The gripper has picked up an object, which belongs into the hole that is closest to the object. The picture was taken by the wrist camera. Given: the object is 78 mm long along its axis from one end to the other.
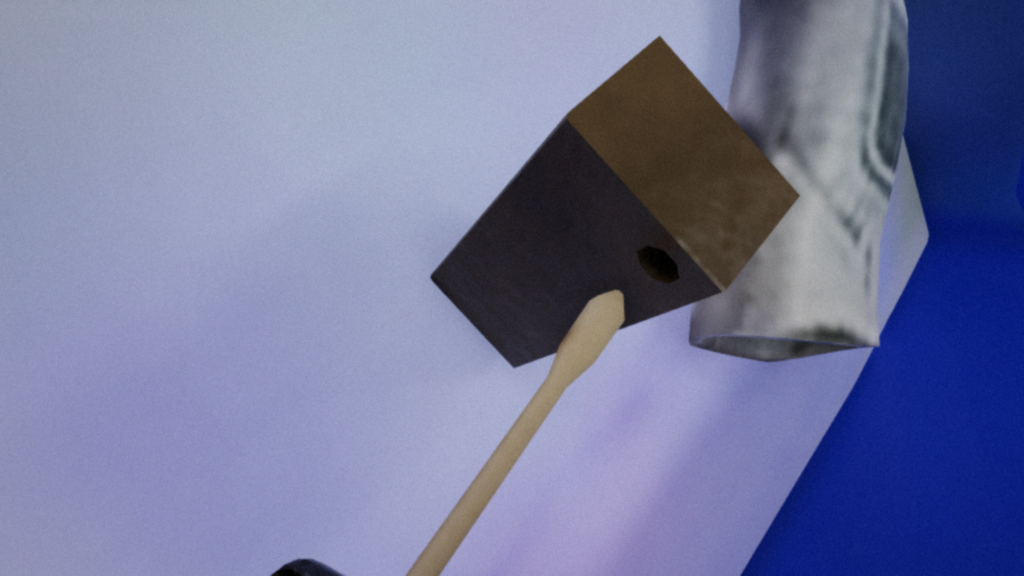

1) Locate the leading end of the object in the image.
(617, 294)
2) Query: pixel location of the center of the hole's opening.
(657, 264)
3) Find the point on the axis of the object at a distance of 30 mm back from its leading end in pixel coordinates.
(484, 485)
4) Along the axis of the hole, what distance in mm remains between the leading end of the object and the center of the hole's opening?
3.3 mm
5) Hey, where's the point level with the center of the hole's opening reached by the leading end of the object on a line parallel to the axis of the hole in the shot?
(632, 278)
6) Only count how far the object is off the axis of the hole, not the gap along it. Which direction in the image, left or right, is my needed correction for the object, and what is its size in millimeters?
Right, 1.2 mm
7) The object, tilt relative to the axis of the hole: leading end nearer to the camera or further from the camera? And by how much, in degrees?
Further, 10°
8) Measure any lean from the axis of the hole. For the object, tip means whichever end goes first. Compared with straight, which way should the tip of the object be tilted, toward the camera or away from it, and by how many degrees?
Toward the camera, 10°
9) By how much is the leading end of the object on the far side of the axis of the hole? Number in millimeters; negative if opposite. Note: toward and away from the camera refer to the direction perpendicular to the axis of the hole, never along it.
5.8
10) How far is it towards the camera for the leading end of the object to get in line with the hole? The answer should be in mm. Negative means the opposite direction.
5.8
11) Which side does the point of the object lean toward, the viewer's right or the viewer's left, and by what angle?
The viewer's left, 6°
